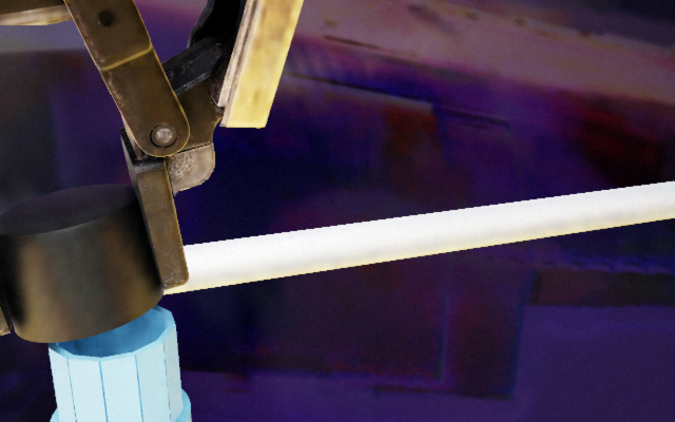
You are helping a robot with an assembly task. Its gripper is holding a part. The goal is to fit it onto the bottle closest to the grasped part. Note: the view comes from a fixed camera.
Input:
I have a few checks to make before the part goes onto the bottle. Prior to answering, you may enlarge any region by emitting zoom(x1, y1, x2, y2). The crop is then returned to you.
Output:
zoom(0, 100, 320, 420)
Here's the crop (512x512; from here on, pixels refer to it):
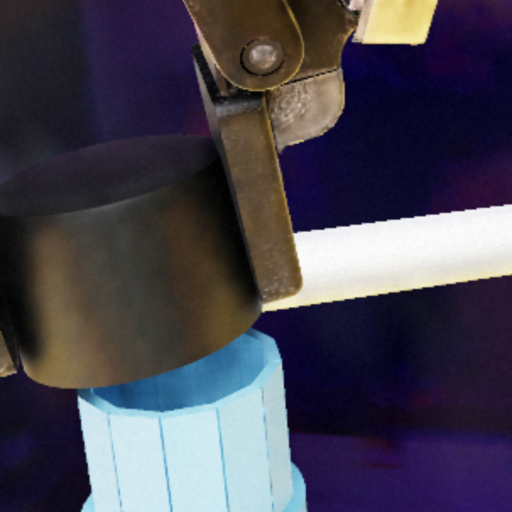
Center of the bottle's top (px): (179, 365)
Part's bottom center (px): (146, 330)
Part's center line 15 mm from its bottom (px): (122, 244)
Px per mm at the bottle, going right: 6.5
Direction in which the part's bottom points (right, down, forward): [0.15, 0.94, 0.32]
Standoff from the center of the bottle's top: 5.4 mm
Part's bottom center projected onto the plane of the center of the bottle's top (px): (150, 360)

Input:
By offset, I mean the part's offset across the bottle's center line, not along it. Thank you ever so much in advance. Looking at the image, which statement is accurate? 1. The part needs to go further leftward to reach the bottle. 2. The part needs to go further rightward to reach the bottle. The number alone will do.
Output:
2

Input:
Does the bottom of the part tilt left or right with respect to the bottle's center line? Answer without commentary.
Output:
Right

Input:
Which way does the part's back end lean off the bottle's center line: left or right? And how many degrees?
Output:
8 degrees left

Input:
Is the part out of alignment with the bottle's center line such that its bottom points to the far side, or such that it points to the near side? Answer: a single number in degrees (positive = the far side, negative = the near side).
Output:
-4

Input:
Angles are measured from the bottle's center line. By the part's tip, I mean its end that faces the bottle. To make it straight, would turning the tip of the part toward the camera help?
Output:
No

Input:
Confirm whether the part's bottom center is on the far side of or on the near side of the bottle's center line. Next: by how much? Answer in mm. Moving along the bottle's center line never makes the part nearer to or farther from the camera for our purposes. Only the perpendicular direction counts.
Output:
3.3 mm to the far side

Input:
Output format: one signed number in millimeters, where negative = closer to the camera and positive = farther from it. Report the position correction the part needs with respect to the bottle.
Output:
-3.3
